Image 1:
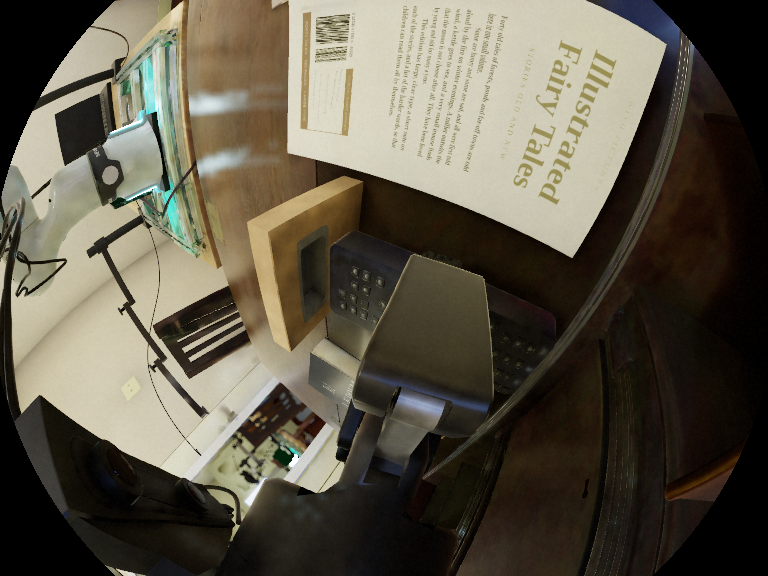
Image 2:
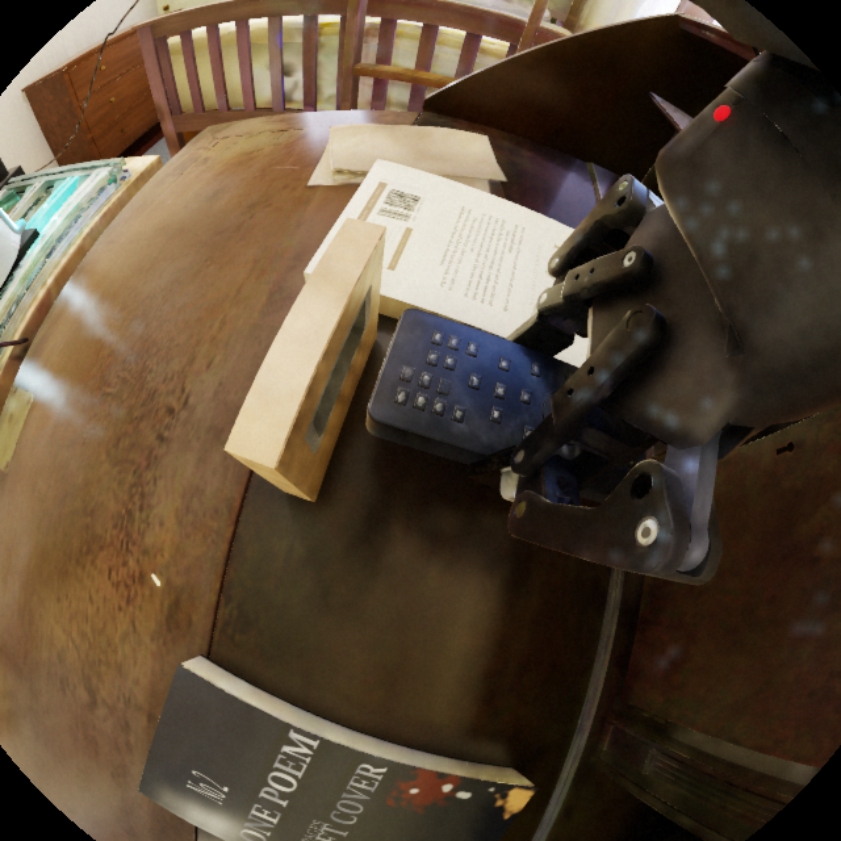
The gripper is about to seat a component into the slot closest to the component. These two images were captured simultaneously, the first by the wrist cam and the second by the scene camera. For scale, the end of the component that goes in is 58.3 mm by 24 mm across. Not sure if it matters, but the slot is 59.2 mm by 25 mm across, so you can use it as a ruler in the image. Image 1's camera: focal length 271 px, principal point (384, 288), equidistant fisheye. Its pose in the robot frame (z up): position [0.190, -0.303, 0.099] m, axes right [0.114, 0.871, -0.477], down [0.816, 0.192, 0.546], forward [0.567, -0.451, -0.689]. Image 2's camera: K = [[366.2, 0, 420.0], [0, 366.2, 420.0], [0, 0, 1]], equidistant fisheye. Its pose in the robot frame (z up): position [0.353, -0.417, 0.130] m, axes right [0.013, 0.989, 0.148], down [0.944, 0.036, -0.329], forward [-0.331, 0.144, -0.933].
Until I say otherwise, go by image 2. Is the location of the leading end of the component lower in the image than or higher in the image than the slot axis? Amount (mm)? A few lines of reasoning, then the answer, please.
Leading end at (383, 367), slot at (341, 368)
Gap along the axis ≈ 15.8 mm
Pushed straight in, it lands at (349, 357)
Its miss has a component of 12.5 px toward the top of the picture
Scale that way ≈ 2.3 px/mm
Offset = 12.5 / 2.3 = 5.4 mm
=> 5.4 mm higher
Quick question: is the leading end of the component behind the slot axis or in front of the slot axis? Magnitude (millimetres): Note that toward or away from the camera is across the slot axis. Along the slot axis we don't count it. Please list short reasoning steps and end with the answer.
Image 2: leading end at (383, 367), slot at (341, 368)
Image 1: leading end at (338, 271), slot at (314, 277)
Let g be the gap along the axis, d the offset away from image 2's camera, and s the offset downward in image 2
s ≈ -5.4 mm
In image 2 it looks 17.5 mm out along the axis: 0.98 g + 0.2 d = 17.5
In image 1 it looks -10.9 mm across the axis (down is positive): -0.97 d + 0.25 s = -10.9
Solving: g = 15.8 mm, d = 9.8 mm
=> 9.8 mm behind
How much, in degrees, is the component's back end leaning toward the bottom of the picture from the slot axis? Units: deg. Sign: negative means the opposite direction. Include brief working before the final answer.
Leading end at (383, 367)
50 mm back along its center line: (489, 401)
If it were straight, that would be at (489, 401)
The difference has a component of 0.1 px toward the top of the picture
At about 2.21 px/mm, that's 0.1 / 2.21 = 0.0 mm
Its back end leans asin(0.0 / 50) = 0° that way
=> 0
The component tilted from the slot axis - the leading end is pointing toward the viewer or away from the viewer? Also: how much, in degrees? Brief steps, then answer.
If it were straight, the component would be seen about 85° from end-on
It's seen about 86° from end-on
Its back end leans 86 - 85 = 1° away from the viewer, so its leading end points toward the viewer
=> 1 deg toward
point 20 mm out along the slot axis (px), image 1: (337, 289)
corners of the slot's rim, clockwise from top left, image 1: (299, 250), (325, 233), (326, 297), (305, 316)
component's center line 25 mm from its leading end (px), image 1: (371, 286)
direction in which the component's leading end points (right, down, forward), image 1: [-0.88, -0.40, 0.27]
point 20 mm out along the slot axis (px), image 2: (386, 381)
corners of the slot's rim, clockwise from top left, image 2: (365, 297), (364, 328), (320, 440), (312, 421)
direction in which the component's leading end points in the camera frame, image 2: [-0.95, -0.30, -0.07]
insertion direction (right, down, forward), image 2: [-0.95, -0.30, -0.04]
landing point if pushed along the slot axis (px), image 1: (320, 262)
